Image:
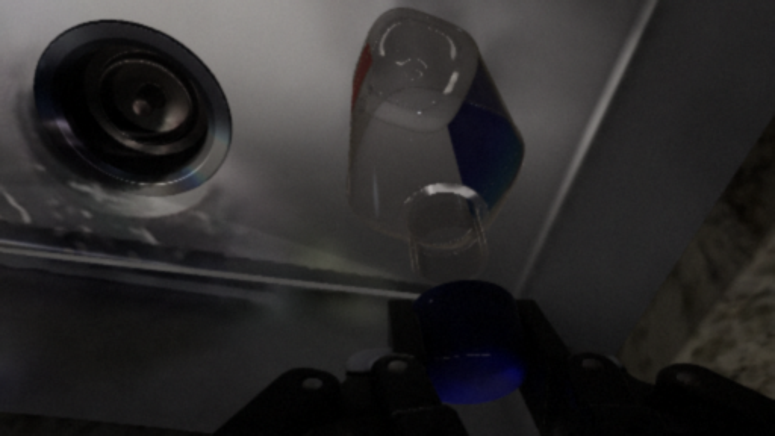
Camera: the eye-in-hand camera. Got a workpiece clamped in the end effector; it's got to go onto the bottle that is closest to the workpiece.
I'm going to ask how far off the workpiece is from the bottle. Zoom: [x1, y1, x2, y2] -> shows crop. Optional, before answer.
[310, 190, 550, 430]
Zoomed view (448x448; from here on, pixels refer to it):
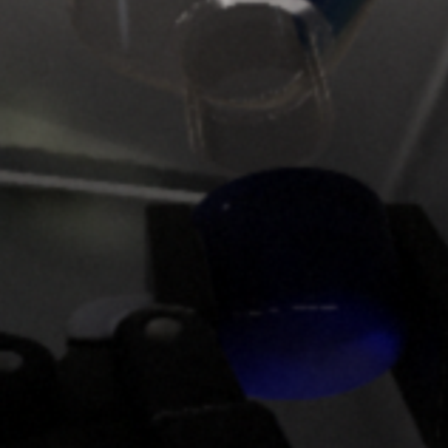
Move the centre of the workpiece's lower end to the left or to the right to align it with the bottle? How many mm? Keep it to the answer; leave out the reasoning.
Left, 0.8 mm
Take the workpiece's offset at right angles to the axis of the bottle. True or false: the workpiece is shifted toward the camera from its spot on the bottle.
False
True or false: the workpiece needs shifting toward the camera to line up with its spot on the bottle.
True
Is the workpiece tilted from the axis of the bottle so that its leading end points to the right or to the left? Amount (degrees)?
Right, 2.5 degrees
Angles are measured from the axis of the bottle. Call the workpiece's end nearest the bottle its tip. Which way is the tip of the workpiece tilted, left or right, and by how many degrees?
Right, 2.5 degrees
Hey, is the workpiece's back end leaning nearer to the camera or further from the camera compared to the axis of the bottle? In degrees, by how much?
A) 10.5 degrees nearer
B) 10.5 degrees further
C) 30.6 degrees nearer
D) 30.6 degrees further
B
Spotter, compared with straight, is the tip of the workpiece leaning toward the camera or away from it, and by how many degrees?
Toward the camera, 10.5°
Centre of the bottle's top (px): x=260, y=127
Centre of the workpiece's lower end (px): x=285, y=228
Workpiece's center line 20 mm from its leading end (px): x=301, y=345
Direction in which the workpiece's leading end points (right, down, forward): [-0.02, -0.72, 0.70]
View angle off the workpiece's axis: 55.8 degrees
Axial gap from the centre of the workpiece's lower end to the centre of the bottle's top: 22.6 mm
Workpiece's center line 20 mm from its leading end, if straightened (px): x=304, y=330
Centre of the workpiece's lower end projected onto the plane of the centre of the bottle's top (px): x=266, y=135
